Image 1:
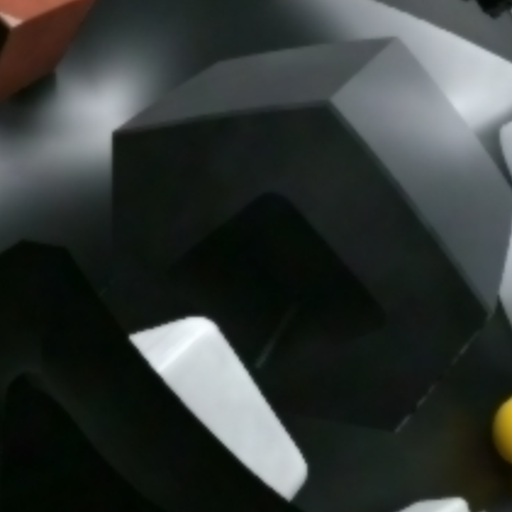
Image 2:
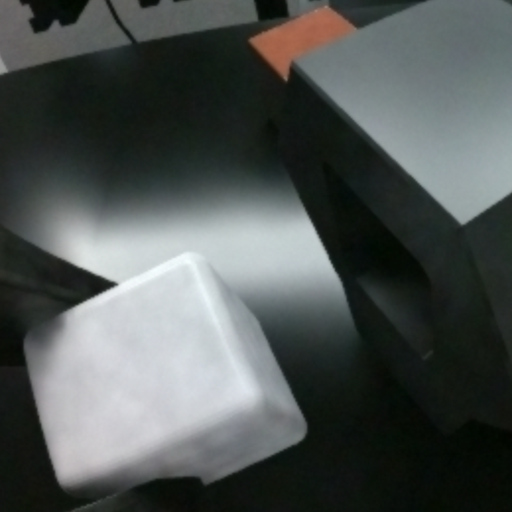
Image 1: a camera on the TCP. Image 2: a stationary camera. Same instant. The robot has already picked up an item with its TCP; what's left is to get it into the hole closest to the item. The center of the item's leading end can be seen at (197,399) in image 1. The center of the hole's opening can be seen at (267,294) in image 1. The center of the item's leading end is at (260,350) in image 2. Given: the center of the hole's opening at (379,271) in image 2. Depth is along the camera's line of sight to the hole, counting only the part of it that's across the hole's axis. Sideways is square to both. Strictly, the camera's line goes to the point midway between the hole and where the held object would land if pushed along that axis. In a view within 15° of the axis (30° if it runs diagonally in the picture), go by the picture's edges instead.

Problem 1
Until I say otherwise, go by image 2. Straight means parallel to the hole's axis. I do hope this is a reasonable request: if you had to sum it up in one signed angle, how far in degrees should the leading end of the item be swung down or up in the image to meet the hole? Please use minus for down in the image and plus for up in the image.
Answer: +6°

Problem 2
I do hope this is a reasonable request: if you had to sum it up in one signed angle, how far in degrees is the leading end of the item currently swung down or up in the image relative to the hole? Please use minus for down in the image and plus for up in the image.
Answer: -6°

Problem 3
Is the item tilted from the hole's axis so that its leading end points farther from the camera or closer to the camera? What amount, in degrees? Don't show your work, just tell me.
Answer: Closer, 7°

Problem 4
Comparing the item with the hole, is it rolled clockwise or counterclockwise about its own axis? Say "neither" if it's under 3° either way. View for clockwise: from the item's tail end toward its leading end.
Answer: Clockwise

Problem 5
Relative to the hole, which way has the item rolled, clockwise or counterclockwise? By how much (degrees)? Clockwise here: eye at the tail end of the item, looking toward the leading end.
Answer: Clockwise, 8°
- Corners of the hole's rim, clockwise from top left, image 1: (160,273), (274,184), (395,323), (262,374)
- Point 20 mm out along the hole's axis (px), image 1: (211,377)
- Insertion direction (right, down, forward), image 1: [0.43, -0.72, 0.55]
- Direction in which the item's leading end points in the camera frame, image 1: [0.56, -0.63, 0.54]
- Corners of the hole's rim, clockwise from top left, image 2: (319,152), (431,275), (433,370), (346,268)
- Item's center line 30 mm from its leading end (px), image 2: (110,420)
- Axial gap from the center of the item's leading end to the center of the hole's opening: 24.3 mm
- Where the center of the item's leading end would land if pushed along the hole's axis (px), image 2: (380,273)
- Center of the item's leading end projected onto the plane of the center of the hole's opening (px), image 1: (267,296)

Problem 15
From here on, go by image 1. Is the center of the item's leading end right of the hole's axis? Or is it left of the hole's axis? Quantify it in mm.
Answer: Right, 0.2 mm
